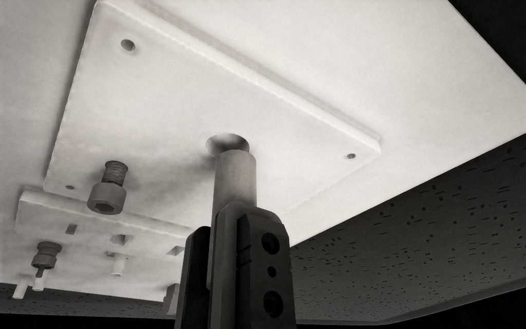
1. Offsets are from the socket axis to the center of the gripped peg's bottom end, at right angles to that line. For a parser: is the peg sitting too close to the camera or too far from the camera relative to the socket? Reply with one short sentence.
It is too far from the camera.

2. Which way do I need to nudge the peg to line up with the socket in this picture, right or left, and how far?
Left, 3.8 mm

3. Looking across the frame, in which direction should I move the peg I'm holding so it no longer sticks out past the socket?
To the left.

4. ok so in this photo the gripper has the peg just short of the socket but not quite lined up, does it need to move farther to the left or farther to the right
farther to the left
